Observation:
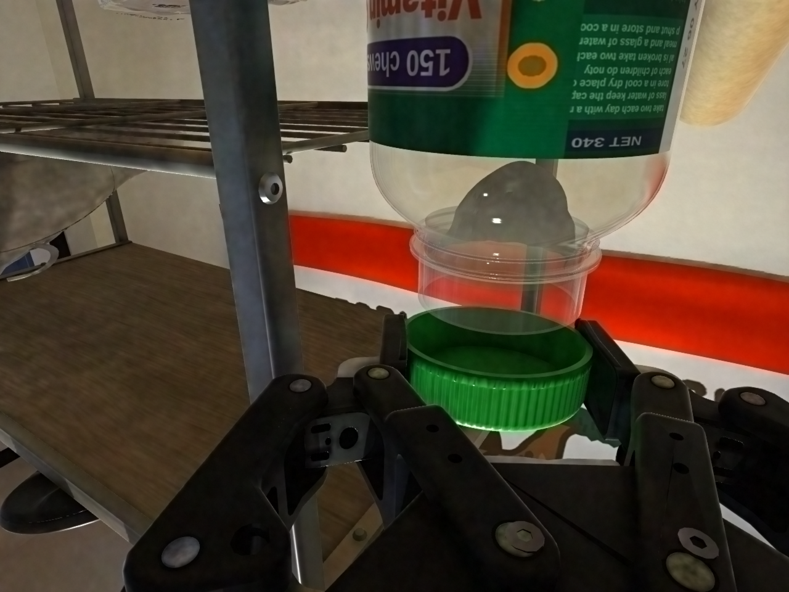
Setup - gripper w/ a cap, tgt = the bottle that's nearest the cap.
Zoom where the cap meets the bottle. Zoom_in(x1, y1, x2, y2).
zoom_in(280, 120, 650, 490)
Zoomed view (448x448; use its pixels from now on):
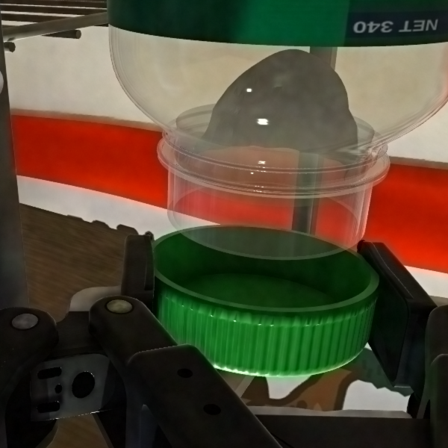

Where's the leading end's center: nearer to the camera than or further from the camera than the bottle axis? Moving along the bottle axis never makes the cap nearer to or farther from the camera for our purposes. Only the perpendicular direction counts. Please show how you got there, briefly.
Leading end at (258, 260), bottle at (263, 215)
Gap along the axis ≈ 10.0 mm
Pushed straight on, it lands at (261, 225)
Its miss has a component of 9.9 px nearer to the camera
Scale that way ≈ 1.6 px/mm
Offset = 9.9 / 1.6 = 6.2 mm
Answer: Nearer

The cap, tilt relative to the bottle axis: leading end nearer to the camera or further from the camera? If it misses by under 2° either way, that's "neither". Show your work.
Leading end at (258, 260)
10 mm back along its center line: (254, 295)
If it were straight, that would be at (255, 293)
The difference has a component of 2.3 px nearer to the camera
At about 1.97 px/mm, that's 2.3 / 1.97 = 1.2 mm
Its tail end leans asin(1.2 / 10) = 7° that way, so its leading end points further from the camera
Answer: Further

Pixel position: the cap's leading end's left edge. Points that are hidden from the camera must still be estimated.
(145, 248)

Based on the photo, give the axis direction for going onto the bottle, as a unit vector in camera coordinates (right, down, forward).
[0.00, -0.91, -0.40]
